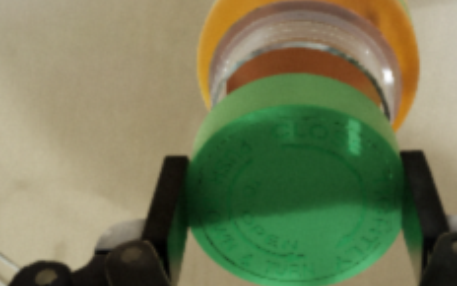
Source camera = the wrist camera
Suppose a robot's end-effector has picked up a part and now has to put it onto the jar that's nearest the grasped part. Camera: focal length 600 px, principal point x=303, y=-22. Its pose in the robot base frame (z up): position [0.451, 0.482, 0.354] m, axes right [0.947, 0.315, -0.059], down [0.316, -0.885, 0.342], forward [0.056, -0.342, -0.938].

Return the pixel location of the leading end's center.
x=296, y=165
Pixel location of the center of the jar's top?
x=299, y=123
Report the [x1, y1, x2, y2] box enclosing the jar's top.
[210, 42, 390, 197]
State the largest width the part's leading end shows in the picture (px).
208
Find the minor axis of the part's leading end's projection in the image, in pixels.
174
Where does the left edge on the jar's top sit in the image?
x=209, y=112
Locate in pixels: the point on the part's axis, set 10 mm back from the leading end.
x=296, y=185
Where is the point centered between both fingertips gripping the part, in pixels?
x=295, y=164
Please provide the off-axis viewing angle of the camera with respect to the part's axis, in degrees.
37
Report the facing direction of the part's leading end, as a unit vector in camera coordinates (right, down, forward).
[-0.02, -0.34, 0.94]
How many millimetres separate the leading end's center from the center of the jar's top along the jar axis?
7.2 mm
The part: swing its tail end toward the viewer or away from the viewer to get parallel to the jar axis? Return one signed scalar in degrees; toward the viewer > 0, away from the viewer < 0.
-1
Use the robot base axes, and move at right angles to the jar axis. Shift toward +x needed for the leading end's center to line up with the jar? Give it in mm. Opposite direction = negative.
-3.0
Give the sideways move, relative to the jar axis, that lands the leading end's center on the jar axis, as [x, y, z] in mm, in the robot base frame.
[-3.0, 11.5, 0.0]
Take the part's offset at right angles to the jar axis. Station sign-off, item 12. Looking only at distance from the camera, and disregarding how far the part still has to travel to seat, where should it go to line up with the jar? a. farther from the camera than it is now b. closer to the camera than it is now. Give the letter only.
b
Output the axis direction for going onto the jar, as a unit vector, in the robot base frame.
[0.00, 0.00, -1.00]
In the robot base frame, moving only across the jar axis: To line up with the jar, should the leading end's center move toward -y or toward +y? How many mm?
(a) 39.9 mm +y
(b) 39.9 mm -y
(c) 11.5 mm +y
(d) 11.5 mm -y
c
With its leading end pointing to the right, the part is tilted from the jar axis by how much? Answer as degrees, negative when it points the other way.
-4
